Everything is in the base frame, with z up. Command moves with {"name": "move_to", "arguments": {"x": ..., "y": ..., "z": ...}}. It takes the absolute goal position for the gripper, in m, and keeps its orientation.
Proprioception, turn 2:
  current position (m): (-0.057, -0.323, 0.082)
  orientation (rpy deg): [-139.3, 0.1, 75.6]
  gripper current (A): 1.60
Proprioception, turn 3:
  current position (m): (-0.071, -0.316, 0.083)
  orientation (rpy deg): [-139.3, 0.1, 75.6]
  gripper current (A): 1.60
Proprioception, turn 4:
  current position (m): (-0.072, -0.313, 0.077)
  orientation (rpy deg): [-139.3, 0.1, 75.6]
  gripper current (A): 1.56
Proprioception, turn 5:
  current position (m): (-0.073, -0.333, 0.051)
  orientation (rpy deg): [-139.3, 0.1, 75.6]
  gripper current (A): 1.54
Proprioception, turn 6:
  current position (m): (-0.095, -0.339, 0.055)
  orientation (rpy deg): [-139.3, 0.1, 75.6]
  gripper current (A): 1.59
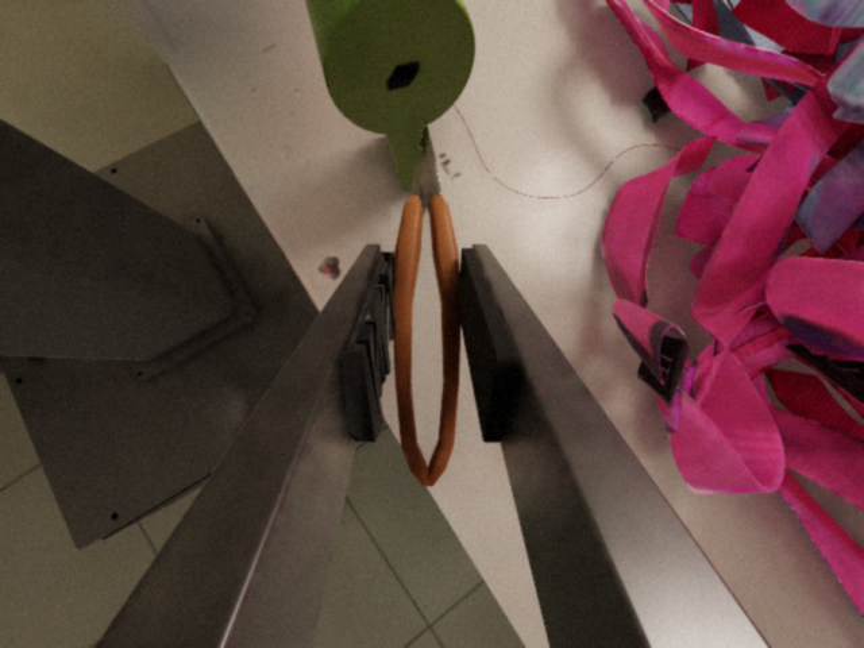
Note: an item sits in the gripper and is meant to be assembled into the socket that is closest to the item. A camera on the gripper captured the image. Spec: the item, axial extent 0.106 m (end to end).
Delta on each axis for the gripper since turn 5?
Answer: (-0.022, -0.006, 0.004)
